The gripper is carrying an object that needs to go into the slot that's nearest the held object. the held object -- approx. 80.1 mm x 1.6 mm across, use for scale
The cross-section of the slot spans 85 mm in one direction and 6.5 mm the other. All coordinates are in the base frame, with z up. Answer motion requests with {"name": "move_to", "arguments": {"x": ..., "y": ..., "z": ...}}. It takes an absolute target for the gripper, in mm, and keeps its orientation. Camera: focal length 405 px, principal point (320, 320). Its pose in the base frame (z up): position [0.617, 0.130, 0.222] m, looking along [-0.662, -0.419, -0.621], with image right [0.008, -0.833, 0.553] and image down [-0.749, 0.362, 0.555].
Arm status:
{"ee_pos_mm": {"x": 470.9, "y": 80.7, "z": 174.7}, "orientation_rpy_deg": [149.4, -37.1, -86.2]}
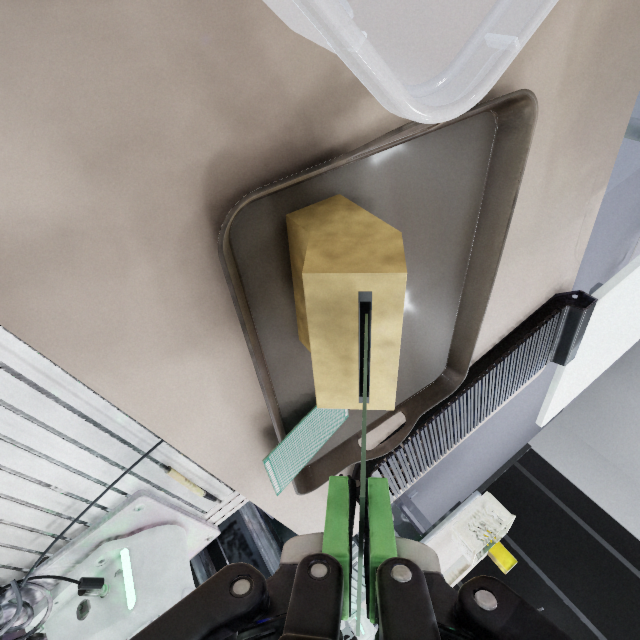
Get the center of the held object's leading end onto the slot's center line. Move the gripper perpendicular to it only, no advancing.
{"name": "move_to", "arguments": {"x": 471.7, "y": 80.8, "z": 174.6}}
